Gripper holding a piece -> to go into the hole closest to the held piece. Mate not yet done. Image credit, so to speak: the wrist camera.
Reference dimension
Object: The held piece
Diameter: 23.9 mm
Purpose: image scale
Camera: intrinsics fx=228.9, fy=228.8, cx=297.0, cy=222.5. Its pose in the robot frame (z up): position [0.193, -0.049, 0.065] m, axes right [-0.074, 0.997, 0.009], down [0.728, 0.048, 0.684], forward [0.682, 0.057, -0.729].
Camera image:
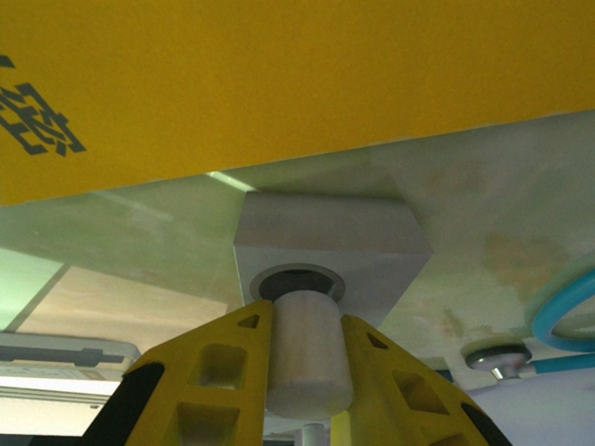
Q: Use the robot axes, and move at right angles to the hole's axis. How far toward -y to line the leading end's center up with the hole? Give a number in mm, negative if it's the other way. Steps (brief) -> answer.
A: Move to the right ≈ -2.1 mm, along [-0.09, 1.00, 0.00]
Move away from the viewer ≈ -9.4 mm, along [1.00, 0.09, 0.00]
y: -2.1 × 1.0 + -9.4 × 0.09 = -2.9 mm
Answer: 2.9
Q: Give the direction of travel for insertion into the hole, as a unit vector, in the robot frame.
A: [0.00, 0.00, -1.00]
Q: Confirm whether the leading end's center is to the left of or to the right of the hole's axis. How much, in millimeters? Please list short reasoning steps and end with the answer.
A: Leading end at x=304, y=314, hole at x=297, y=292
Gap along the axis ≈ 3.1 mm
Pushed straight in, it lands at x=303, y=305
Its miss has a component of 6.0 px to the right
Scale that way ≈ 2.9 px/mm
Offset = 6.0 / 2.9 = 2.1 mm
Answer: right, 2.1 mm
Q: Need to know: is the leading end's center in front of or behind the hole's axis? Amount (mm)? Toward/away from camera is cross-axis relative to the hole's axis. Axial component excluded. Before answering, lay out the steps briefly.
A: Leading end at x=304, y=314, hole at x=297, y=292
Gap along the axis ≈ 3.1 mm
Pushed straight in, it lands at x=303, y=305
Its miss has a component of 13.7 px away from the viewer
Scale that way ≈ 1.45 px/mm
Offset = 13.7 / 1.45 = 9.4 mm
Answer: behind, 9.4 mm
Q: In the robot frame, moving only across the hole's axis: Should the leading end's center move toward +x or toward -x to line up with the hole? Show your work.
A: Move to the right ≈ -2.1 mm, along [-0.09, 1.00, 0.00]
Move away from the viewer ≈ -9.4 mm, along [1.00, 0.09, 0.00]
x: -2.1 × -0.09 + -9.4 × 1.0 = -9.2 mm
Answer: -x
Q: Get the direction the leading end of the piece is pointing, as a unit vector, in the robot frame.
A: [0.19, 0.02, -0.98]
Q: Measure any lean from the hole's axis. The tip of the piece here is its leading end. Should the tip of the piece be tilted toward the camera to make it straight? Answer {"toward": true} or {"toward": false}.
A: {"toward": true}
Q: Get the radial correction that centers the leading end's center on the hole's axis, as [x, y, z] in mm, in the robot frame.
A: [-9.2, -3.0, 0.0]
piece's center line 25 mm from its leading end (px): x=307, y=398
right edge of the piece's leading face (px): x=338, y=313
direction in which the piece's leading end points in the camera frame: [-0.01, -0.53, 0.85]
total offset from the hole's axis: 9.7 mm
